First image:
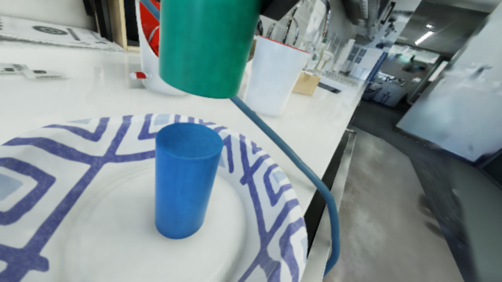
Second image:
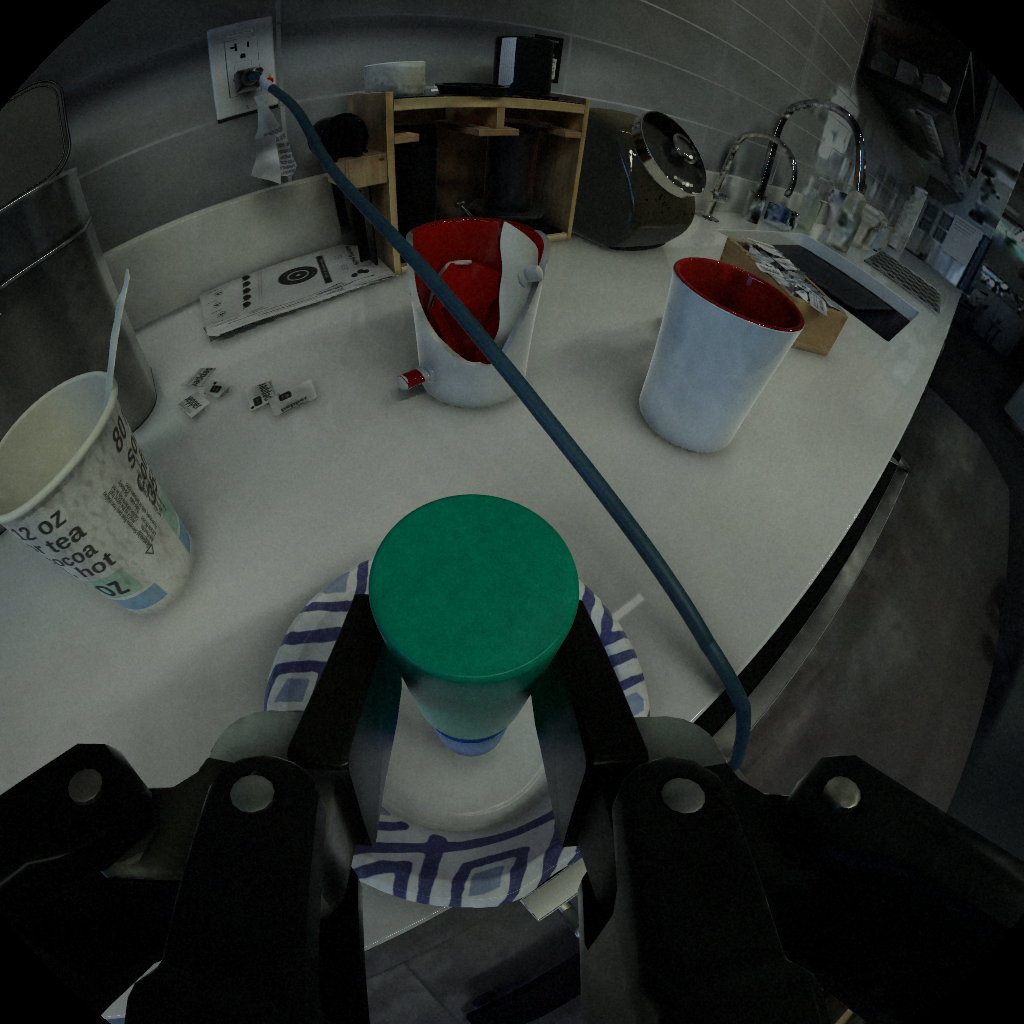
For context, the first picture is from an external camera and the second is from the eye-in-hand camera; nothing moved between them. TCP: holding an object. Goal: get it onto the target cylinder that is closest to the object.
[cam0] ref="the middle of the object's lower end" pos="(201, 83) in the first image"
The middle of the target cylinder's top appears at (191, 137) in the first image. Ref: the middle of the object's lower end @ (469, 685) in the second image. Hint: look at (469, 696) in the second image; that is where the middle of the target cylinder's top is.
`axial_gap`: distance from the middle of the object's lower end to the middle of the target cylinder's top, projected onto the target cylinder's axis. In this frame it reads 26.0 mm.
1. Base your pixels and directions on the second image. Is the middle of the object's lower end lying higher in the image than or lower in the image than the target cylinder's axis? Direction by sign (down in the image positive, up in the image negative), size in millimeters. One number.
2.6
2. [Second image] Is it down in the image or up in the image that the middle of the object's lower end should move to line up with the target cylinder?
up
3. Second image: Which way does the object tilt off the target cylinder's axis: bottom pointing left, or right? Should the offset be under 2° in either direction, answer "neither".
neither
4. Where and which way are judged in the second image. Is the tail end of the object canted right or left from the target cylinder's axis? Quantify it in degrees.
1° right
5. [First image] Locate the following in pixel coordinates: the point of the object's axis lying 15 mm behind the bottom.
(208, 38)
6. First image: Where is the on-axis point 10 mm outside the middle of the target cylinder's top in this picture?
(194, 118)
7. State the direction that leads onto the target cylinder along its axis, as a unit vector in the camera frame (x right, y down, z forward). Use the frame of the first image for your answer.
[-0.28, 0.82, 0.50]
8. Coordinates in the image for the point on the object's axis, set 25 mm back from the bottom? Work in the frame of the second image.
(470, 657)
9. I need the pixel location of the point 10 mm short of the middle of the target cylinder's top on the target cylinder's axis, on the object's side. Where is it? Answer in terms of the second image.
(469, 689)
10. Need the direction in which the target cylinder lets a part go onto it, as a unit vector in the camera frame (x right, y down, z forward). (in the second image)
[-0.08, 0.58, 0.81]
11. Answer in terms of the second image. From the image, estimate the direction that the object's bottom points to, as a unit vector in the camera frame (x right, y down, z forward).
[-0.10, 0.58, 0.81]
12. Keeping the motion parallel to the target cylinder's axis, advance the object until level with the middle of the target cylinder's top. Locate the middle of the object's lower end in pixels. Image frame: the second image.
(470, 704)
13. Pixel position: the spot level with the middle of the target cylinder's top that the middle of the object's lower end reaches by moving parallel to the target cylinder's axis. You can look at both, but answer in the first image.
(192, 140)
